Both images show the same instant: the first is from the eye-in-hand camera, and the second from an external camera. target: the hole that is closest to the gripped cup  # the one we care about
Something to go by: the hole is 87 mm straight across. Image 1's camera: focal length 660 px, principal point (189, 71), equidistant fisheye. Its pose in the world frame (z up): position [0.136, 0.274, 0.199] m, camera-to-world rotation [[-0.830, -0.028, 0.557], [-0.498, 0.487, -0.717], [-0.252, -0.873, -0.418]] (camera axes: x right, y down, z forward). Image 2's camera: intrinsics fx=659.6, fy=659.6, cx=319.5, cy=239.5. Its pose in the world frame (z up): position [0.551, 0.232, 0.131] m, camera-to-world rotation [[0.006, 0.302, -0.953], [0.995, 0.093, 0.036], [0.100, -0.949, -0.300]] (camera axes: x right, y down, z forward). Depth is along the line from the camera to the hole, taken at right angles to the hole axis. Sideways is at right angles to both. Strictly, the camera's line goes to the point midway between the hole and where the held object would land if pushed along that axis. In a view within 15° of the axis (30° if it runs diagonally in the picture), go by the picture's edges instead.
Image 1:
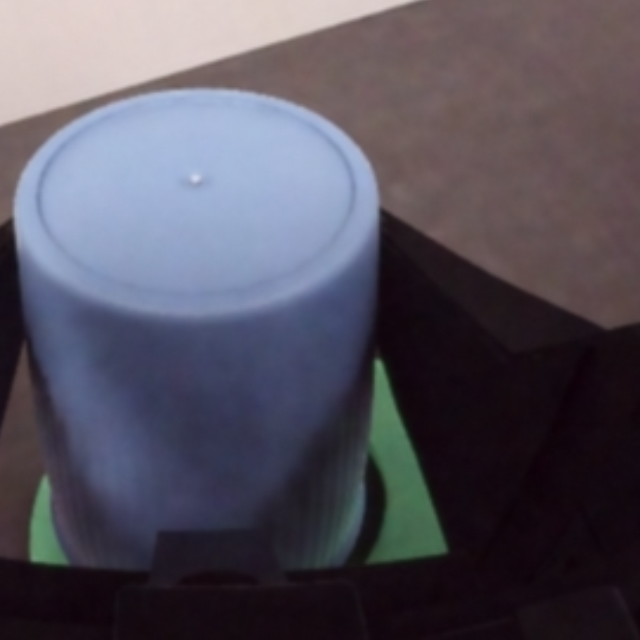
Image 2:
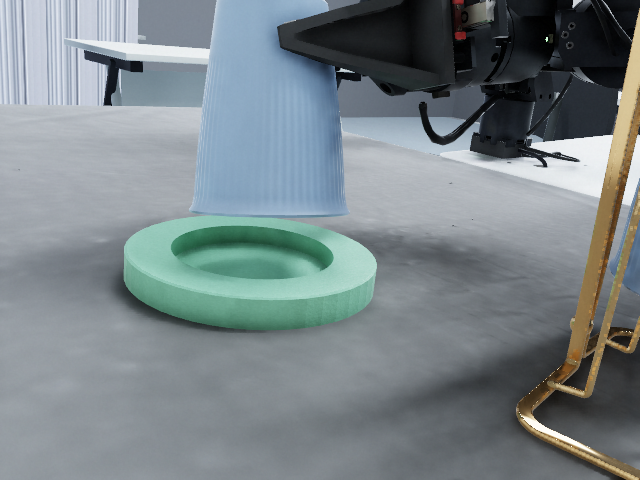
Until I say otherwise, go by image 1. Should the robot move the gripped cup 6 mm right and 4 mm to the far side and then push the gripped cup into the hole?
No. Tilt the gripped cup's top 10.9° left and 6.4° to the far side, pivoting on its leading end. Then make that move, and slide it straight in.
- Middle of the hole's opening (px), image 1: (237, 500)
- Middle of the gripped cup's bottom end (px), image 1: (207, 489)
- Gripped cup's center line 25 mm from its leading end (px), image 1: (205, 445)
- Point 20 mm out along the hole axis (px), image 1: (223, 470)
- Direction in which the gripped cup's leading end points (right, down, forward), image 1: [0.04, 0.89, 0.46]
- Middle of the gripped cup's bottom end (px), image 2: (270, 213)
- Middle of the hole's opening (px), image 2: (253, 249)
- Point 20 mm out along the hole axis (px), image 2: (256, 213)
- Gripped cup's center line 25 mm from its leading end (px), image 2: (270, 165)
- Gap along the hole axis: 21 mm
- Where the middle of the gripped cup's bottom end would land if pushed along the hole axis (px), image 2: (267, 251)
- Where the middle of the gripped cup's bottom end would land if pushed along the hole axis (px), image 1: (224, 519)
